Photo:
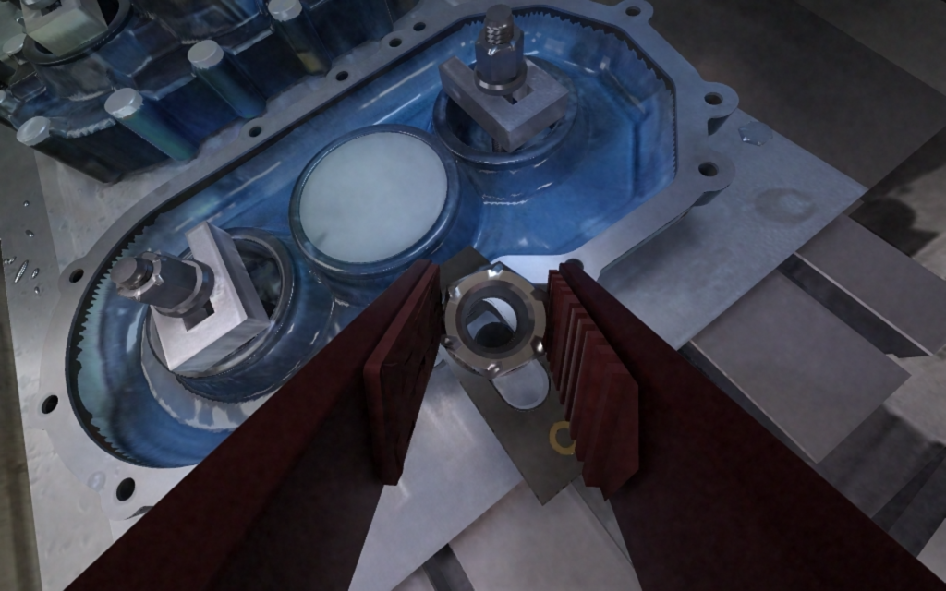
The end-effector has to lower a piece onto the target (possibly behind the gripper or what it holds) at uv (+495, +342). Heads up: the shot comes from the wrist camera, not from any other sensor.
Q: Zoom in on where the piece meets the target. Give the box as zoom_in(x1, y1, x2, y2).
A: zoom_in(410, 220, 600, 410)
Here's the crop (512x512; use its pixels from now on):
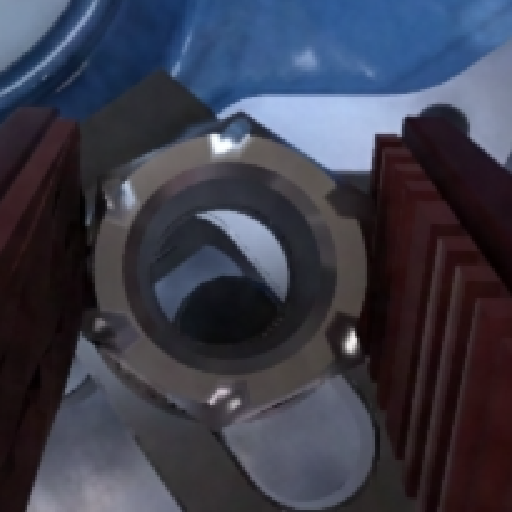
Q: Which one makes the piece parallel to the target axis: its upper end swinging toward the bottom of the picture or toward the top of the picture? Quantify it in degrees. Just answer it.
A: 11° up
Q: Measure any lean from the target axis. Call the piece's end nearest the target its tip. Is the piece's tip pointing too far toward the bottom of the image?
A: No
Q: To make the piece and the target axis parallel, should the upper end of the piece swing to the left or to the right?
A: left
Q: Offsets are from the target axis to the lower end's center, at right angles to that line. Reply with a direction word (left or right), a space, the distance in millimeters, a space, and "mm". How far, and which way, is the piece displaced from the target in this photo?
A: left 0.7 mm
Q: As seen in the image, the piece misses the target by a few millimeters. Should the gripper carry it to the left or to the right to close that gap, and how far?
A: To the right, 0.7 mm
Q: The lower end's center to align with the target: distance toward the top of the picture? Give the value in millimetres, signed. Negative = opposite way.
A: -5.2
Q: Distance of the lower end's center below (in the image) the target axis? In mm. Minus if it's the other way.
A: -5.2
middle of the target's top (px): (230, 330)
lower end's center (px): (220, 276)
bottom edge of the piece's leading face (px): (223, 421)
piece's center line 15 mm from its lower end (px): (225, 271)
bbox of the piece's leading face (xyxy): [80, 138, 363, 421]
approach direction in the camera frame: [0.12, 0.30, 0.95]
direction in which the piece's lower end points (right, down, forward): [0.04, 0.13, 0.99]
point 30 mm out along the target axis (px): (215, 277)
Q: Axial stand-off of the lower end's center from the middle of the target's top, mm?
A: Can't tell exactly from nearly end-on: probably 3 to 14 mm. A look from the side would settle it.
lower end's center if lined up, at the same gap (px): (227, 321)
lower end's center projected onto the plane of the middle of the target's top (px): (224, 288)
